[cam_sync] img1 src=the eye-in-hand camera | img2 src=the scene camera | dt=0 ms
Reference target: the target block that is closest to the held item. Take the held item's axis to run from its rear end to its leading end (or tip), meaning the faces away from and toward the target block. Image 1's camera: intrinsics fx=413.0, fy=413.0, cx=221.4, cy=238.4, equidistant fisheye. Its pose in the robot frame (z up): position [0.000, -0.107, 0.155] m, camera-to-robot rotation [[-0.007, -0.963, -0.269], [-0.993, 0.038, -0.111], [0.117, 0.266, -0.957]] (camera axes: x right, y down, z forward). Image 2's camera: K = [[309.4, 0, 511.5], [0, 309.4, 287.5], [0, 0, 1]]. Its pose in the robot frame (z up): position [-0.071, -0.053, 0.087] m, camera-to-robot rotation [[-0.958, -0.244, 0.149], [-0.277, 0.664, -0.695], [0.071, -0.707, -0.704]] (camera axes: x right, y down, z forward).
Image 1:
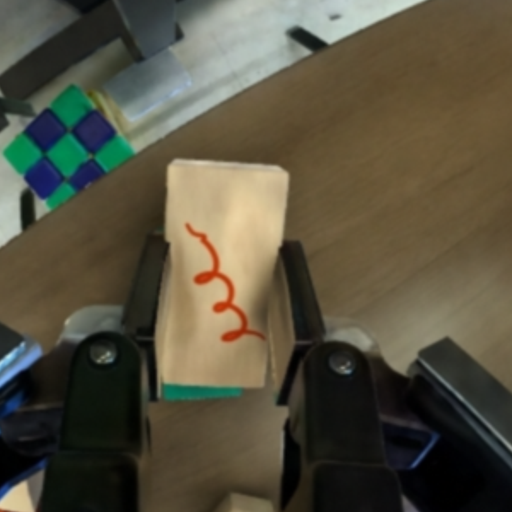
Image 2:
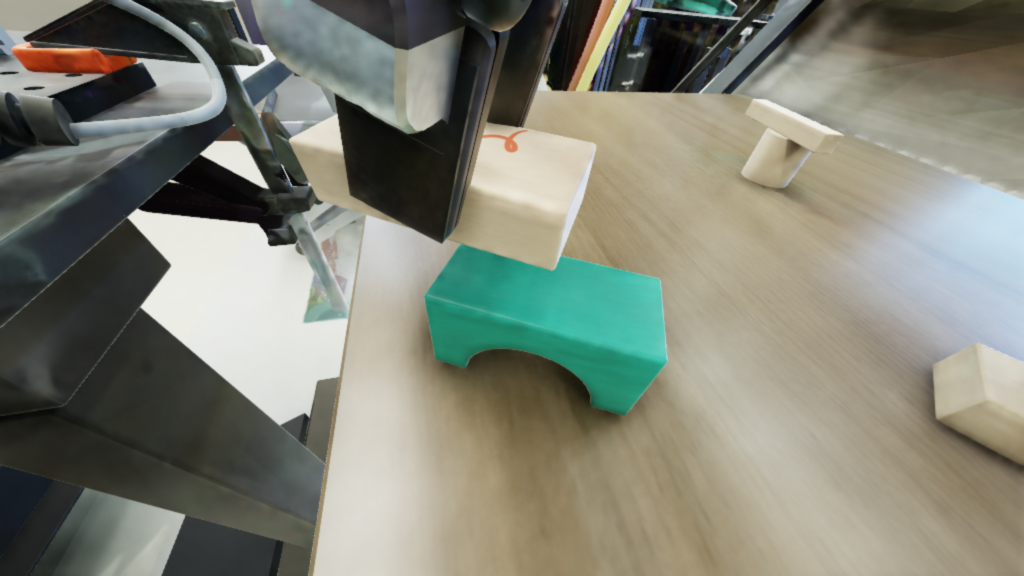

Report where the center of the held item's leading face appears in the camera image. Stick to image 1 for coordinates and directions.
(218, 268)
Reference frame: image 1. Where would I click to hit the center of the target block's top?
(200, 330)
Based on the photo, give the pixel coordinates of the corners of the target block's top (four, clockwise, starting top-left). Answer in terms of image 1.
(151, 249), (245, 245), (243, 396), (163, 401)
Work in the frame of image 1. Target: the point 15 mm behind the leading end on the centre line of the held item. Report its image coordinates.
(220, 289)
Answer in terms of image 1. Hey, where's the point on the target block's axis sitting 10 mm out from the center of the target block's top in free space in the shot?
(203, 345)
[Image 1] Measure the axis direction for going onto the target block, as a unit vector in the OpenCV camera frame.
[-0.12, -0.27, 0.96]
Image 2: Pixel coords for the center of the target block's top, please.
(550, 286)
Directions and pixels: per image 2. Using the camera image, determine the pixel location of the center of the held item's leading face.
(455, 200)
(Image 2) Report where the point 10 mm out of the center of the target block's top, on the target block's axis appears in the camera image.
(556, 257)
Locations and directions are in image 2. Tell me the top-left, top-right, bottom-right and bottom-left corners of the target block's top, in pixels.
(466, 231), (662, 276), (670, 365), (420, 297)
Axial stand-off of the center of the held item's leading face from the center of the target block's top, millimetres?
16 mm
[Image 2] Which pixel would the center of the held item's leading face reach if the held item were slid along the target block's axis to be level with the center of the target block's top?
(458, 252)
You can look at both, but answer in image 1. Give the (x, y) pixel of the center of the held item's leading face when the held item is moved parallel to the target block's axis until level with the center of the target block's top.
(213, 251)
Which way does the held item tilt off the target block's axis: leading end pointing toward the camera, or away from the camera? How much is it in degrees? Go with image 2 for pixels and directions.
away, 5°
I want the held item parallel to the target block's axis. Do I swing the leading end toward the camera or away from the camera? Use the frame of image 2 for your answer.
toward
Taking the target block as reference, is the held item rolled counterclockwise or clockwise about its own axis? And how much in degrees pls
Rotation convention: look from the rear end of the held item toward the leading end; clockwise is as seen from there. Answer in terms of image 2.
clockwise, 4°
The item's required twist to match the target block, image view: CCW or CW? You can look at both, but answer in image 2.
CCW
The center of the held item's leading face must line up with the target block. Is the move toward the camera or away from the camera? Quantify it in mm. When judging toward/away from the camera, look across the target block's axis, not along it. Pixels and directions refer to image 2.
toward, 12 mm
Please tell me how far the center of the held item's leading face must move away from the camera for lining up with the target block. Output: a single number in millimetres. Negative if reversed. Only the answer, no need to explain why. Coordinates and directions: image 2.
-12
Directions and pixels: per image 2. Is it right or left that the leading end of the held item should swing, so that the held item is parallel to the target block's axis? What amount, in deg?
left, 1°
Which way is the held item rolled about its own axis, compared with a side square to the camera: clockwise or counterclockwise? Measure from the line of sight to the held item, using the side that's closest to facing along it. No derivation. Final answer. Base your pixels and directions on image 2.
clockwise
